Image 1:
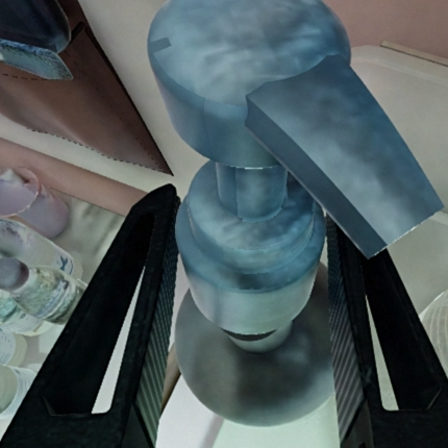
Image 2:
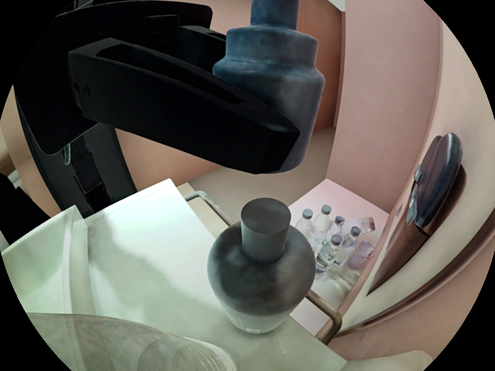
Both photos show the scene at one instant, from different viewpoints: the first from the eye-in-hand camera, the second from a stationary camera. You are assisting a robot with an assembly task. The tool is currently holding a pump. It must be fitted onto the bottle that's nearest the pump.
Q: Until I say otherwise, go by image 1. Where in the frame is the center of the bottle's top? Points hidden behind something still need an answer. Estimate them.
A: (251, 303)
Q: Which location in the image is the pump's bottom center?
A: (252, 276)
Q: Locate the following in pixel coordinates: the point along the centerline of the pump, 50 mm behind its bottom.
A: (252, 141)
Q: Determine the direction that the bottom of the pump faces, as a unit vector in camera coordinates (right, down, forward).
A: [-0.12, 0.50, 0.86]
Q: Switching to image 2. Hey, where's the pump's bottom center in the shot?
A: (261, 145)
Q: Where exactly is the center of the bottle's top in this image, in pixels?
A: (266, 213)
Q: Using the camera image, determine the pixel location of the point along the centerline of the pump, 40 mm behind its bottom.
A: (274, 16)
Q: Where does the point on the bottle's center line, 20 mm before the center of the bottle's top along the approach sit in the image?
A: (268, 178)
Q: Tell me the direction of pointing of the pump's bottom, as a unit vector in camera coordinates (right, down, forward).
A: [-0.05, 0.70, 0.72]
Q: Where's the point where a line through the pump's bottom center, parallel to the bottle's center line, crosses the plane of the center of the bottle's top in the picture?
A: (258, 219)
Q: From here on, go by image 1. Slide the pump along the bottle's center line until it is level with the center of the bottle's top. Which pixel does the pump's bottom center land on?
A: (265, 307)
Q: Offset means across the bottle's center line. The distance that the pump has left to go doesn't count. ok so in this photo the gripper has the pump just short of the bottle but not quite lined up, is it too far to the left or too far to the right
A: too far to the right
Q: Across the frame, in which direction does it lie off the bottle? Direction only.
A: right
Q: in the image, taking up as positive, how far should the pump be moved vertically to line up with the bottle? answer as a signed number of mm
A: +1 mm
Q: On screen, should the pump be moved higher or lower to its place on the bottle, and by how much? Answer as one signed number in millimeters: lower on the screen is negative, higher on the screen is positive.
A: +1 mm
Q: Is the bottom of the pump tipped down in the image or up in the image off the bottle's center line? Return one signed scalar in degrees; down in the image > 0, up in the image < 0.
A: 8
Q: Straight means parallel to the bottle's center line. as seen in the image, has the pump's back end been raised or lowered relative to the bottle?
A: it's been raised.
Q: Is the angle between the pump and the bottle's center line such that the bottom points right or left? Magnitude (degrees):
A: Left, 6°
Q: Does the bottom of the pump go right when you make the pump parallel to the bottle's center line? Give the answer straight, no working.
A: Yes
